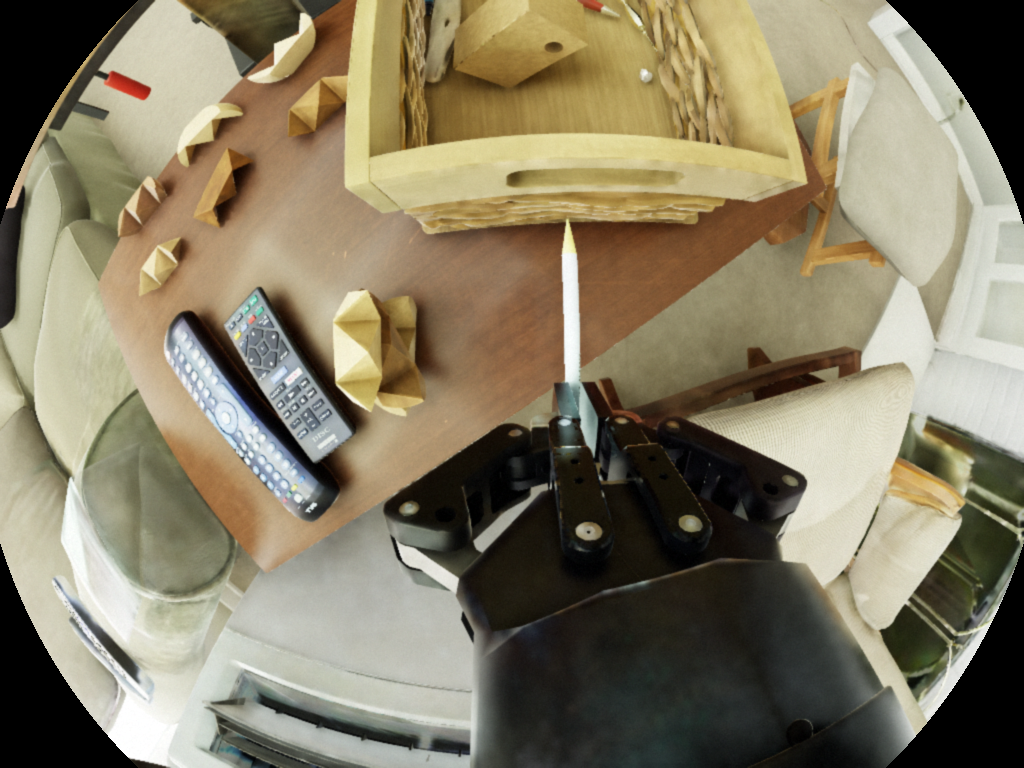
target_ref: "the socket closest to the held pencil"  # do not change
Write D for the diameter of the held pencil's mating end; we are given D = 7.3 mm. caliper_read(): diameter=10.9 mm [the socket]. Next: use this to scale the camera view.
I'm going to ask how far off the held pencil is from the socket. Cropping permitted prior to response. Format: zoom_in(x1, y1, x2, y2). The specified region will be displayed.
zoom_in(340, 0, 700, 360)
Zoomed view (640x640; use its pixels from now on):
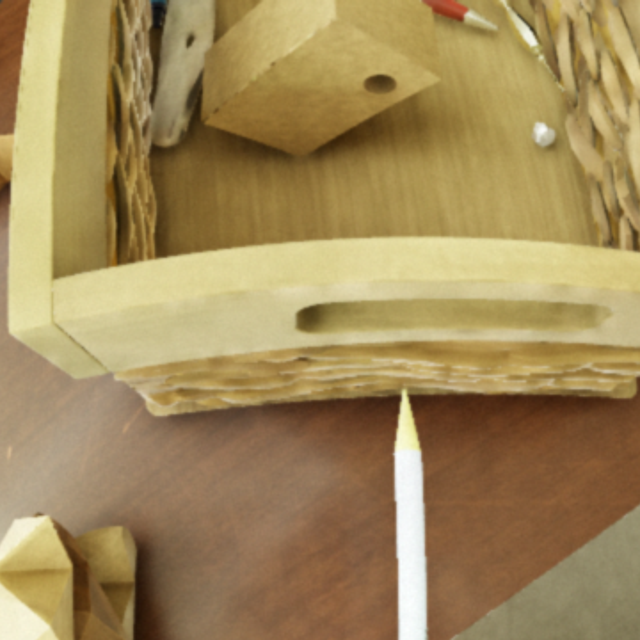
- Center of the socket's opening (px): [380, 84]
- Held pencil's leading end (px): [404, 389]
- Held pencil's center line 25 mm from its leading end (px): [408, 474]
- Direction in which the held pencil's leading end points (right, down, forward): [-0.02, -1.00, -0.09]
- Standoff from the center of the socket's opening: 110.7 mm
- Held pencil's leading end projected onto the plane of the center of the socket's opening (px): [385, 84]

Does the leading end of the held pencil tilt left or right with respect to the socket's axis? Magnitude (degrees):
1 deg left

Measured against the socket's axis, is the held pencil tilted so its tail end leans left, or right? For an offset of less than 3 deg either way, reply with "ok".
ok

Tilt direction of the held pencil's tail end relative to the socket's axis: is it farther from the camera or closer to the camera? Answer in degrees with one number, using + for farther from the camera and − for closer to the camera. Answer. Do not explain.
-7

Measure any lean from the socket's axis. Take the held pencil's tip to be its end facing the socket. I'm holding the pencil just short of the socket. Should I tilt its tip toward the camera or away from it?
Toward the camera.

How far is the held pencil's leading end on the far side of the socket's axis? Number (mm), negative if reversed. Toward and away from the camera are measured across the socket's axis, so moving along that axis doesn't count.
0.4

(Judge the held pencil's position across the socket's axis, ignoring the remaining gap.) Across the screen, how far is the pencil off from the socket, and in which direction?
1.8 mm to the right
